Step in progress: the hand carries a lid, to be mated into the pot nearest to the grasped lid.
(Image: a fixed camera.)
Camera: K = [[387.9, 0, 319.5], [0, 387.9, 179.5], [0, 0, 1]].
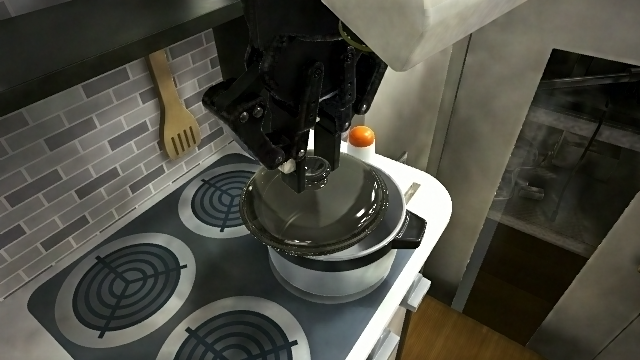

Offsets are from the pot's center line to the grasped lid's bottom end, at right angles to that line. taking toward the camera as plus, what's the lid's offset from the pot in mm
+11.8 mm
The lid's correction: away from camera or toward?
Away from the camera.
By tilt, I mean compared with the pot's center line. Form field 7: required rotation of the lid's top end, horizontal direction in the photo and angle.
Right, 2°
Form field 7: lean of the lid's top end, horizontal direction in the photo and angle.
Left, 2°
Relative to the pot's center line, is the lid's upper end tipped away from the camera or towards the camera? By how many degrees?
1° away
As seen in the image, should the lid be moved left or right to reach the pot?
Right
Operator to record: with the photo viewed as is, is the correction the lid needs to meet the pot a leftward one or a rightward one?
Rightward
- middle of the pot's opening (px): (332, 199)
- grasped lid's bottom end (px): (314, 203)
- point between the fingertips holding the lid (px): (310, 174)
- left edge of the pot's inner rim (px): (262, 201)
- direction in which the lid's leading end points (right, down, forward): [0.06, 0.77, 0.64]
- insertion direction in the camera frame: [0.03, 0.75, 0.66]
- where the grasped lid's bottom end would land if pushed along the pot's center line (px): (314, 210)
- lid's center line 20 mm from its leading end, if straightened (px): (313, 185)
